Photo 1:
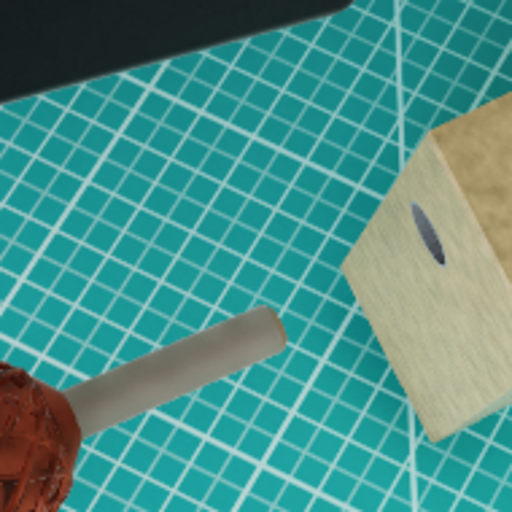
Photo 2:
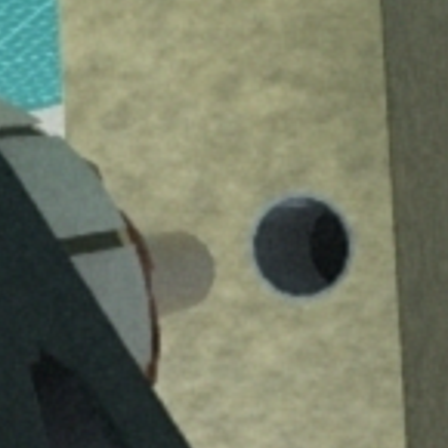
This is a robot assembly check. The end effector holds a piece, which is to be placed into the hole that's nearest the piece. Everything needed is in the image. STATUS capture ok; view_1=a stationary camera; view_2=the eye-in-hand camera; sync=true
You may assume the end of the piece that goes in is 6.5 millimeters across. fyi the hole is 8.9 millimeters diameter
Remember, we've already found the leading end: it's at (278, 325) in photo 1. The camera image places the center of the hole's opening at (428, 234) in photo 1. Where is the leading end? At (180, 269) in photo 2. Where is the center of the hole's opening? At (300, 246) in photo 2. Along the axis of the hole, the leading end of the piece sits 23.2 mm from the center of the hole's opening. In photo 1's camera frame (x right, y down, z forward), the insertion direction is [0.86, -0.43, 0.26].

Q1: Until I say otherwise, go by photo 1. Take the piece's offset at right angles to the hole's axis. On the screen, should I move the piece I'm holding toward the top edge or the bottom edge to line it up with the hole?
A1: top

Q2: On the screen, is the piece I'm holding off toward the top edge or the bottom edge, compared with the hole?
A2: bottom
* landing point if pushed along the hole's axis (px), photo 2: (279, 265)

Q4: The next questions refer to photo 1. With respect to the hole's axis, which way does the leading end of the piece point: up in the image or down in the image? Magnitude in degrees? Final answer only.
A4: down, 3°

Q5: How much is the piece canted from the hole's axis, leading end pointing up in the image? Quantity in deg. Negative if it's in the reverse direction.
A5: -3
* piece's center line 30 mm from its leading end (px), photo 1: (60, 420)
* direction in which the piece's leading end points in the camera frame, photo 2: [0.48, -0.07, 0.88]

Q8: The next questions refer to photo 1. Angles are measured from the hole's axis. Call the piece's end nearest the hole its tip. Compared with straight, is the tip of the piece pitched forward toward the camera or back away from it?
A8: The tip is pitched back away from the camera.

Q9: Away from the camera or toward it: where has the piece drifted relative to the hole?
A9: Toward it

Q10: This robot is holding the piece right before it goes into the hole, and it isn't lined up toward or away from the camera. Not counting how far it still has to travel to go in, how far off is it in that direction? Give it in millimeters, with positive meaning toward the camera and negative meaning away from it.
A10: +1.8 mm
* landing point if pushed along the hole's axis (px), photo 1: (437, 246)
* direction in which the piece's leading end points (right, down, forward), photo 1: [0.87, -0.38, 0.31]
